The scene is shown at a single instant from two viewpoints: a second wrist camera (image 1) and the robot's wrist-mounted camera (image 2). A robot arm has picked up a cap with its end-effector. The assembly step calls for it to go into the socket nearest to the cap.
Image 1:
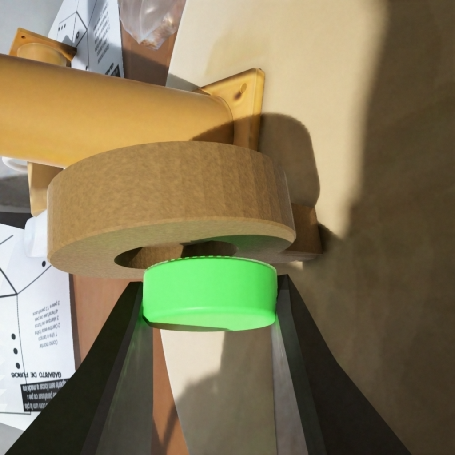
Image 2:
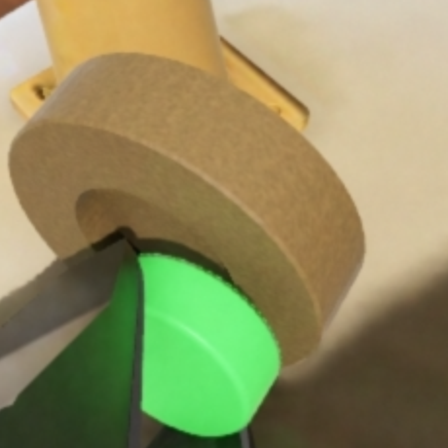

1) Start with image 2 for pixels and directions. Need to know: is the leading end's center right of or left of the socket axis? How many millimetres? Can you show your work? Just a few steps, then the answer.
Leading end at (193, 324), socket at (152, 254)
Gap along the axis ≈ 8.2 mm
Pushed straight in, it lands at (216, 289)
Its miss has a component of 72.6 px right
Scale that way ≈ 5.55 px/mm
Offset = 72.6 / 5.55 = 13.1 mm
Answer: right, 13.1 mm
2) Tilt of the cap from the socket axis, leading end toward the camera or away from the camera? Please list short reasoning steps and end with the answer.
Leading end at (193, 324)
10 mm back along its center line: (165, 366)
If it were straight, that would be at (164, 369)
The difference has a component of 2.8 px toward the camera
At about 2.05 px/mm, that's 2.8 / 2.05 = 1.4 mm
Its rear end leans asin(1.4 / 10) = 8° that way, so its leading end points away from the camera
Answer: away
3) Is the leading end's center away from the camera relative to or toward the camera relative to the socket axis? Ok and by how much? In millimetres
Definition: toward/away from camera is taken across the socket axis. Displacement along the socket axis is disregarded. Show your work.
Image 2: leading end at (193, 324), socket at (152, 254)
Image 1: leading end at (210, 275), socket at (177, 256)
Let g be the gap along the axis, d the offset away from image 2's camera, and s the offset to the right in image 2
s ≈ 13.1 mm
In image 2 it looks 5.8 mm out along the axis: 0.9 g + 0.43 d - 0.02 s = 5.8
In image 1 it looks 7.8 mm across the axis (right is positive): 0.65 d + 0.76 s = 7.8
Solving: g = 8.3 mm, d = -3.3 mm
Answer: toward, 3.3 mm
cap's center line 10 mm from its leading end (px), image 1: (211, 316)
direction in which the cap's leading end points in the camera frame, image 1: [-0.02, -0.93, 0.37]
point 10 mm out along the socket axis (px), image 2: (123, 295)
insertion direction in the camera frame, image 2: [0.56, -0.69, 0.47]
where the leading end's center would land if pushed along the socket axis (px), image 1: (207, 244)
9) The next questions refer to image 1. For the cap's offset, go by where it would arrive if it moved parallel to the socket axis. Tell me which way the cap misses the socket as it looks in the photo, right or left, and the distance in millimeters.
Right, 8.2 millimeters
